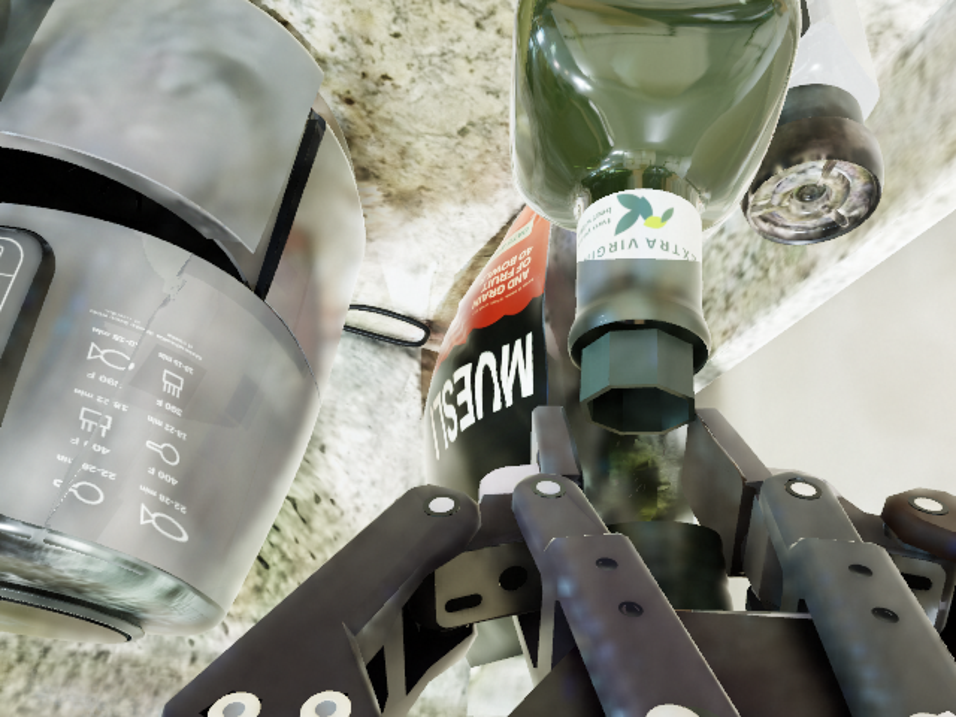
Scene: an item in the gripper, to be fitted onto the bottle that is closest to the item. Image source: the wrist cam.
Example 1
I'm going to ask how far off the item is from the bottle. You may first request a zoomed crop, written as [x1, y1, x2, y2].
[490, 310, 750, 570]
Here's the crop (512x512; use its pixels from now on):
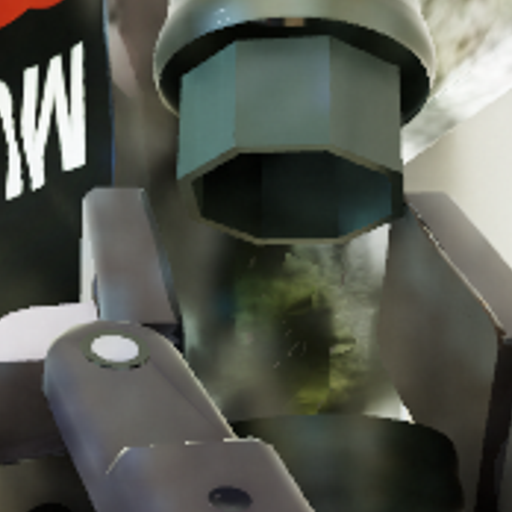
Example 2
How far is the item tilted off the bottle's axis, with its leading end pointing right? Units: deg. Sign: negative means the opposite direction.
-6
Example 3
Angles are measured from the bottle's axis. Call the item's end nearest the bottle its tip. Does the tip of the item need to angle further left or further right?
Further right
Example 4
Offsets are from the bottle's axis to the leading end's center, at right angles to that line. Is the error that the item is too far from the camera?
Yes
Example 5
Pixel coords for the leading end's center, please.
(300, 460)
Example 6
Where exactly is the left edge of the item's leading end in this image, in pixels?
(149, 467)
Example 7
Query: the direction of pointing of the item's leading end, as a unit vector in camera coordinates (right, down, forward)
[0.01, -0.86, 0.51]
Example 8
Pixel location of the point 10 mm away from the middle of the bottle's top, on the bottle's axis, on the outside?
(292, 280)
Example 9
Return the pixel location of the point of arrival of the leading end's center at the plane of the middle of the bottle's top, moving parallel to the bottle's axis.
(299, 214)
